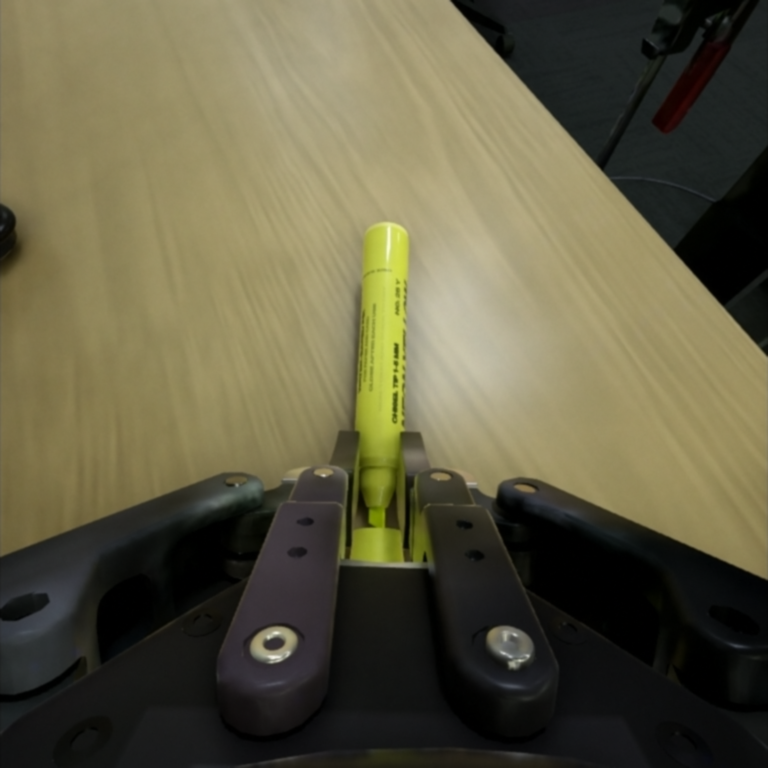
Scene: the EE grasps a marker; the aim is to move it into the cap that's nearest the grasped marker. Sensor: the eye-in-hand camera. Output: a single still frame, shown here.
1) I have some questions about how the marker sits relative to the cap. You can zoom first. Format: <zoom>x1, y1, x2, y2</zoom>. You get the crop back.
<zoom>310, 440, 430, 560</zoom>
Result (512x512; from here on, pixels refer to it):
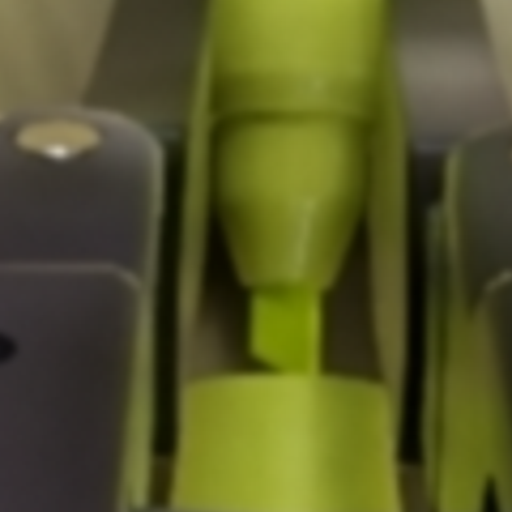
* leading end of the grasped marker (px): [295, 389]
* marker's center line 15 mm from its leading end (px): [302, 185]
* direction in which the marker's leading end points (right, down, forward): [-0.03, 0.94, -0.33]
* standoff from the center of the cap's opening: 1 mm
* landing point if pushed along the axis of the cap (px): [295, 401]
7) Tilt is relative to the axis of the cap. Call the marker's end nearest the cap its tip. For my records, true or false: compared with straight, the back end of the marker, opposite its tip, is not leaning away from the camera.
True
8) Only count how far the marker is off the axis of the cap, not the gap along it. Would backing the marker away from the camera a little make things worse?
Yes
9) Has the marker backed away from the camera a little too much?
Yes
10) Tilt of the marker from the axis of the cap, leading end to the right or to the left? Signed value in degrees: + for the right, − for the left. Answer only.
-1
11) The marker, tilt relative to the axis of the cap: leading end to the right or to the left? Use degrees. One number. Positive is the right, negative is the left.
-1
